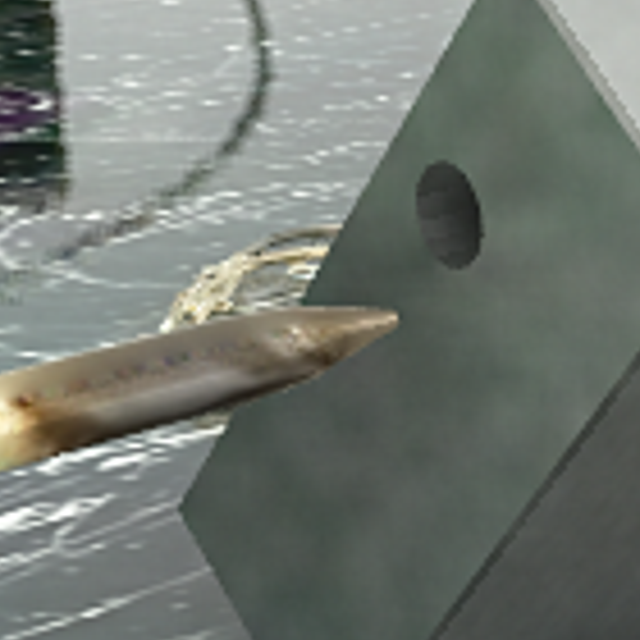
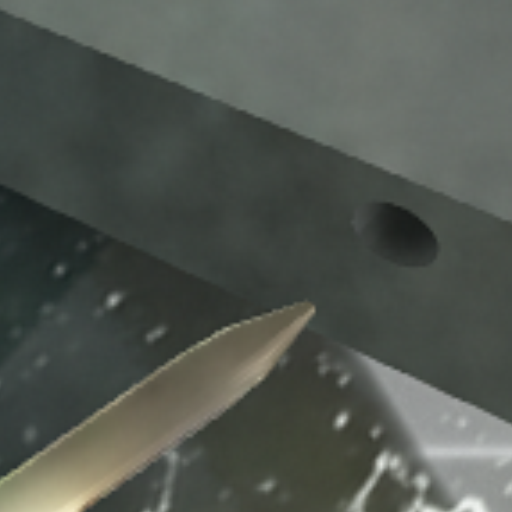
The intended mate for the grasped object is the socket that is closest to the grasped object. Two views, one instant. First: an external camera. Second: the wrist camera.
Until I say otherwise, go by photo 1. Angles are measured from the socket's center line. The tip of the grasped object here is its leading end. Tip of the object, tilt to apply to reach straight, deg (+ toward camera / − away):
-11.8°
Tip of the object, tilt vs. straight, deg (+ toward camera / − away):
11.8°
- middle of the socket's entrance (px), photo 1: [448, 215]
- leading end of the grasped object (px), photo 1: [394, 318]
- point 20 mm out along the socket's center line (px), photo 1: [156, 284]
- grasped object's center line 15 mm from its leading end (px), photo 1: [149, 381]
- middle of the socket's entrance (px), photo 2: [395, 234]
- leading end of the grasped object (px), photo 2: [309, 307]
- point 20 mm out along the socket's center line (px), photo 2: [216, 435]
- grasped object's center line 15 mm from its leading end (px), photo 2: [147, 421]
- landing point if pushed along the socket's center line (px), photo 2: [355, 256]
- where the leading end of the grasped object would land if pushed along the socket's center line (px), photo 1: [467, 299]
